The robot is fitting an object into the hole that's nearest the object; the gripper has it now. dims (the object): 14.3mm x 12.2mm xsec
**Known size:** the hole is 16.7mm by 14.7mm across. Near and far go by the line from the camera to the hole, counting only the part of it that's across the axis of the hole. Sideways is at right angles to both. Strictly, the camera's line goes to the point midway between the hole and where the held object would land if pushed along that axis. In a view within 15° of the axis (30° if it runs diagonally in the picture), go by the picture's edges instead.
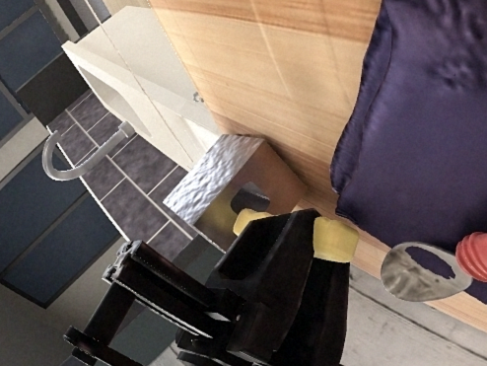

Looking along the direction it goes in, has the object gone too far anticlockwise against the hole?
Yes
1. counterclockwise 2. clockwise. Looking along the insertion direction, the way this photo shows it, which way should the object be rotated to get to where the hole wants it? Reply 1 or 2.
2
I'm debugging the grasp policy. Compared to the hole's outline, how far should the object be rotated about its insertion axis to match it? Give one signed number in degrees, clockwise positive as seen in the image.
15.2°
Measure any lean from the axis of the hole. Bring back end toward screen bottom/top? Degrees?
Toward screen bottom, 9.2°
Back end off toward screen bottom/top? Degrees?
Toward screen top, 9.2°
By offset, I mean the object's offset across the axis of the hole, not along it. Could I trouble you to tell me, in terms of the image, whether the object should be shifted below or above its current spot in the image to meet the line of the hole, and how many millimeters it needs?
Above, 8.8 mm
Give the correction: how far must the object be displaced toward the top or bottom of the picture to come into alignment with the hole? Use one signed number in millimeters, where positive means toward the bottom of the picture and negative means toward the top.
-8.8 mm
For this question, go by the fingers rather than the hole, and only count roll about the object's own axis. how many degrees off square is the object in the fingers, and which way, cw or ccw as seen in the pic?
13.7° ccw
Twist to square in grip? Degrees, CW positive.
+13.7°
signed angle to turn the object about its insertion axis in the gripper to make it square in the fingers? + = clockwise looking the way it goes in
+13.7°
